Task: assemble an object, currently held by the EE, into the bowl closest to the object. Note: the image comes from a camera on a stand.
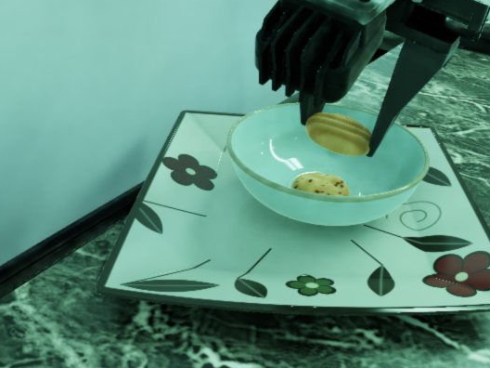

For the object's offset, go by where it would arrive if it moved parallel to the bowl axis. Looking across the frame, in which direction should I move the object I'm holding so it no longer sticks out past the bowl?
To the left.
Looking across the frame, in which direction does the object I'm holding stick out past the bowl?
To the right.
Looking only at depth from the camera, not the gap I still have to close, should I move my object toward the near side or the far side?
Toward the far side.
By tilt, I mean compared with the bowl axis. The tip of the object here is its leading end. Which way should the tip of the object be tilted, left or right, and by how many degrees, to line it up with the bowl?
Right, 12 degrees
